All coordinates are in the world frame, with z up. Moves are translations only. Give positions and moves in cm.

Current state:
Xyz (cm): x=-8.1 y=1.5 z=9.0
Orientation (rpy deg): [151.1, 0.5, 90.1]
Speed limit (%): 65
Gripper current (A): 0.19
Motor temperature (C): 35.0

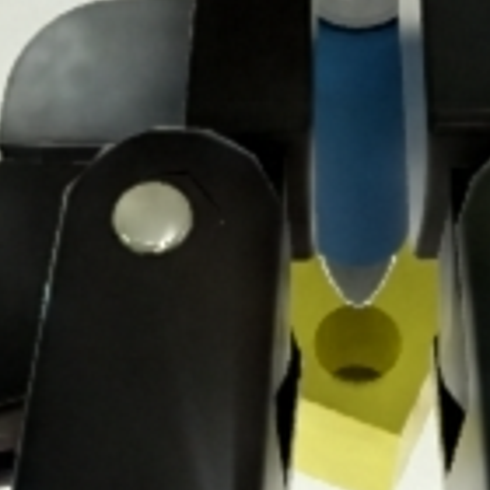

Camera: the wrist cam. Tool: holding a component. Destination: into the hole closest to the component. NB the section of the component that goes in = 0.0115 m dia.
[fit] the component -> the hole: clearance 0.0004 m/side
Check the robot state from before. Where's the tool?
x=-8.1 y=1.5 z=9.0

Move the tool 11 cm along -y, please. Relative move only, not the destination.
x=0.0 y=-11.0 z=0.0
